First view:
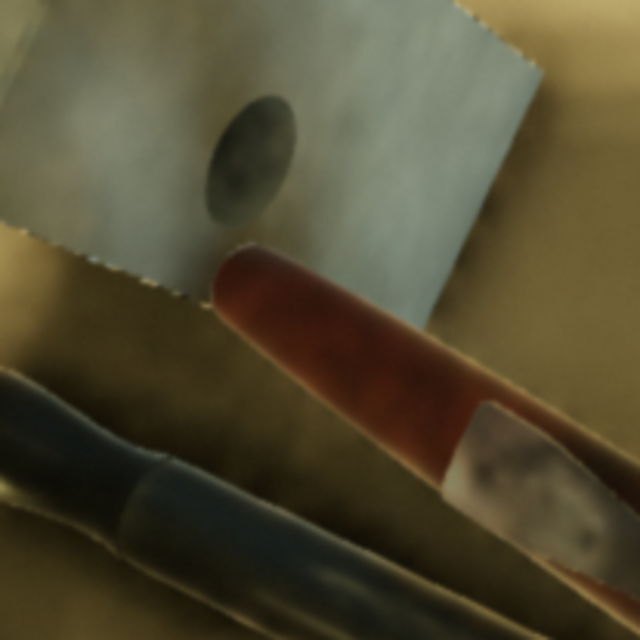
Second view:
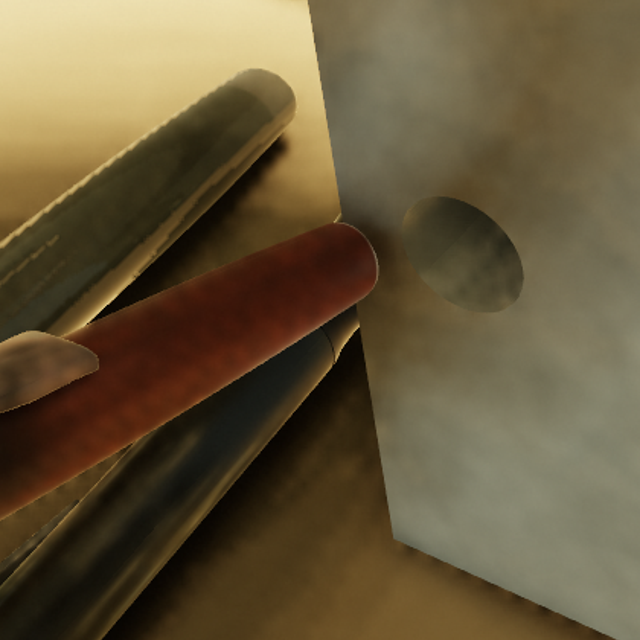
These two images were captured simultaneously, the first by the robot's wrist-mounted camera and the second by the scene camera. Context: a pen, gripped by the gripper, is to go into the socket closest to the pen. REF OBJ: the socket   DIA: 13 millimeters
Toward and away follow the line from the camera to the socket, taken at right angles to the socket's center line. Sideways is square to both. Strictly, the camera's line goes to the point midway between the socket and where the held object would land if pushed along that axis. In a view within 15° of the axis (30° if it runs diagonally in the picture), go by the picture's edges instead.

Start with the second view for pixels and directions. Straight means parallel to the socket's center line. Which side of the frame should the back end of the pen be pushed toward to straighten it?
Right

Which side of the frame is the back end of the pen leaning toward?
Left

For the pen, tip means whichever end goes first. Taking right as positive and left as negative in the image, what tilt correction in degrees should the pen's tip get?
-12°

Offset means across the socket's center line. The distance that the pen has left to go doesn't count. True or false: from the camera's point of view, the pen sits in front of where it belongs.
False

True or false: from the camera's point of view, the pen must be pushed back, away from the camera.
False

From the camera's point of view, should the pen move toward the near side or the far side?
Toward the near side.

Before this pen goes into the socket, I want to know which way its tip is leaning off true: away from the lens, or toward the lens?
Away from the lens

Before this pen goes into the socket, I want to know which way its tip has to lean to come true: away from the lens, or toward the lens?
Toward the lens

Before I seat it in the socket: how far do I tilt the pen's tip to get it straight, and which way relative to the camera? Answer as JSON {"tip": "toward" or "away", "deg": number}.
{"tip": "toward", "deg": 7}

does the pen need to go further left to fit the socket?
no
